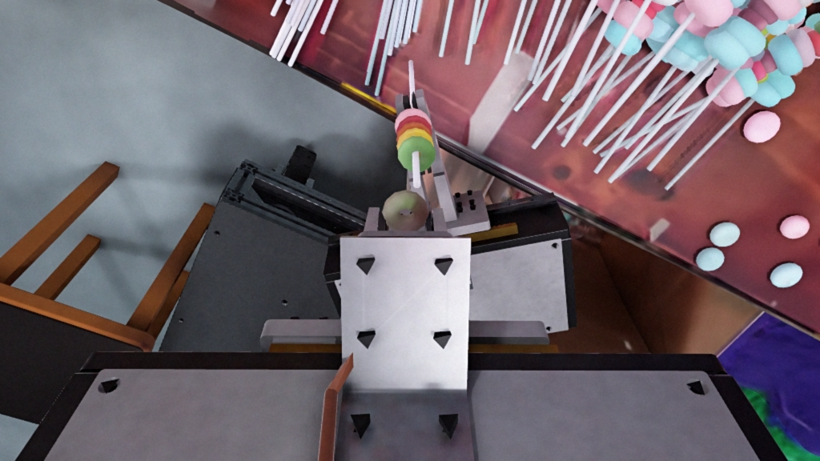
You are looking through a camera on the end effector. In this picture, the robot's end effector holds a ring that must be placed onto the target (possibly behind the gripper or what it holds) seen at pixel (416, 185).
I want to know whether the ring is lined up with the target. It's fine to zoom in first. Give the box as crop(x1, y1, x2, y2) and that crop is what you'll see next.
crop(350, 160, 450, 260)
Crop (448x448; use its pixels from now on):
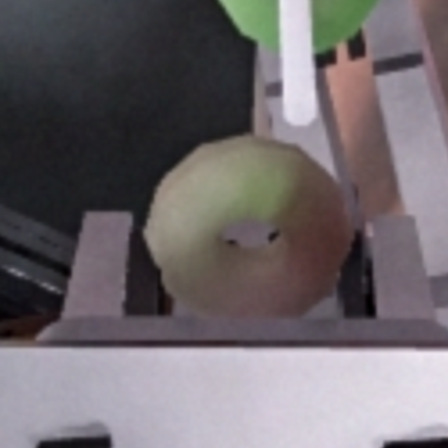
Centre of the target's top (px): (299, 113)
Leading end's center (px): (249, 210)
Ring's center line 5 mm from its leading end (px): (249, 240)
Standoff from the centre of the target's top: 17.3 mm
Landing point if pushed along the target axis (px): (251, 116)
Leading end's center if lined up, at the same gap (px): (301, 207)
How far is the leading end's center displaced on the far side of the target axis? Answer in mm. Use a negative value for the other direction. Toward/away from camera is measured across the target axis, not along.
0.3
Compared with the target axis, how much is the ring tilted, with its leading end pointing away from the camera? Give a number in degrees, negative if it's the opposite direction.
0
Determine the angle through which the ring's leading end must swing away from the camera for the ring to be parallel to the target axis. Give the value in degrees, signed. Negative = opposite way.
0
